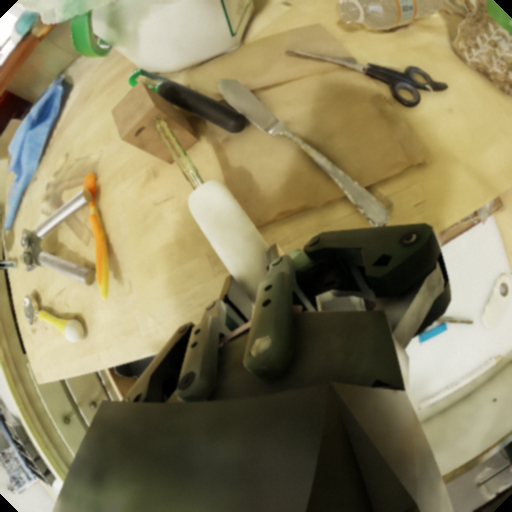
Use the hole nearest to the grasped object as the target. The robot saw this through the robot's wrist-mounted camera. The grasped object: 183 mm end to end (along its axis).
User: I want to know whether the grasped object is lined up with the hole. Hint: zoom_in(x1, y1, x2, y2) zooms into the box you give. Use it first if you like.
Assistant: zoom_in(100, 60, 200, 160)
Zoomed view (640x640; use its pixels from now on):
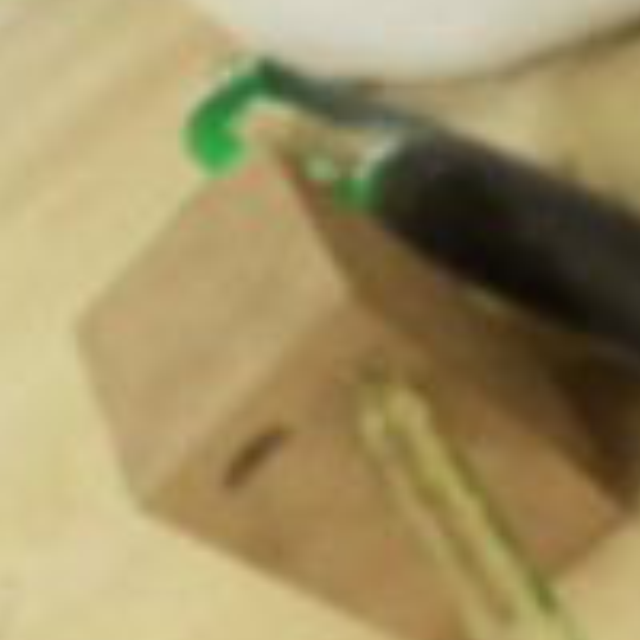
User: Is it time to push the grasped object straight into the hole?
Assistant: Not yet. Tilt the grasped object's back end 4 degrees to the left and 11 degrees nearer to the camera, pivoting on its leading end. Shift the grasped object 1.46 cm to the left and 0.78 cm further from the camera. Then push it straight in.
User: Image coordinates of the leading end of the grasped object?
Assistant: (349, 372)
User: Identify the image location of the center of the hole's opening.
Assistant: (252, 455)
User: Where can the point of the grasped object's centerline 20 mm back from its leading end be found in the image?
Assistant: (422, 484)
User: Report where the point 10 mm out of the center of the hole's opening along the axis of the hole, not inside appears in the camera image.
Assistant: (274, 503)
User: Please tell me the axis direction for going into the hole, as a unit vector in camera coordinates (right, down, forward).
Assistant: [-0.51, -0.84, 0.15]
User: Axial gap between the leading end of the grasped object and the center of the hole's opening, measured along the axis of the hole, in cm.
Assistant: 0.35 cm
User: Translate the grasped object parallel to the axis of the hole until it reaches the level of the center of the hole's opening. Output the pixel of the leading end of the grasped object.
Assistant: (340, 356)
